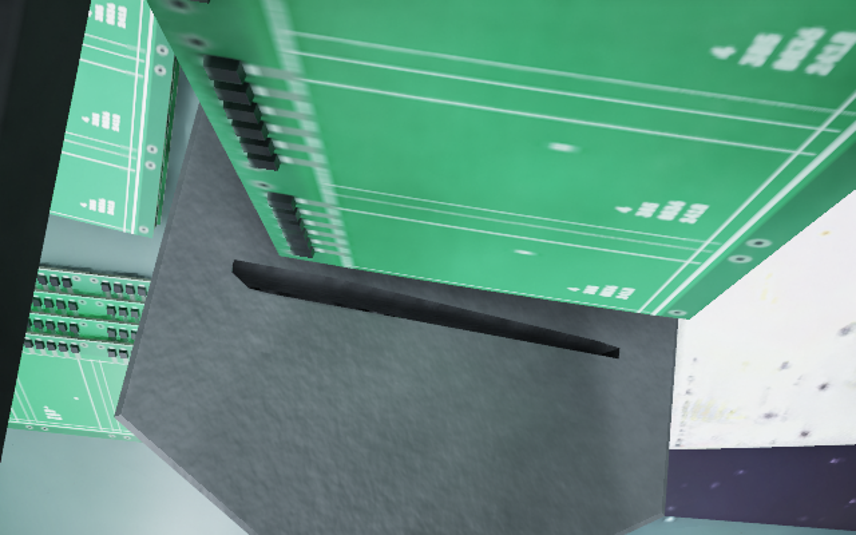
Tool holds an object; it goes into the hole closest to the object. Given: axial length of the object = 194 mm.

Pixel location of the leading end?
(482, 285)
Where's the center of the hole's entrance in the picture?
(436, 311)
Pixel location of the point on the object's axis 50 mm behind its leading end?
(508, 179)
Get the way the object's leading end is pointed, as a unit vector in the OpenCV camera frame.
[-0.01, 0.31, 0.95]
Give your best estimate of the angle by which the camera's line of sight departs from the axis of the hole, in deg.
19°
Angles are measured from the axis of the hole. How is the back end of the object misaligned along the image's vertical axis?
Tilted up
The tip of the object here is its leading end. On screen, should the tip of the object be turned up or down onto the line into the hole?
up
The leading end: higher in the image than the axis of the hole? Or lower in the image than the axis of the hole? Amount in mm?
higher, 3 mm
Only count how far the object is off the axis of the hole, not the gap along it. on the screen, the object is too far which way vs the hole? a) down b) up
b
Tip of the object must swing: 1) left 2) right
1
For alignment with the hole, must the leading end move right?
no
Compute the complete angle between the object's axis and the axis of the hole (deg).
15°
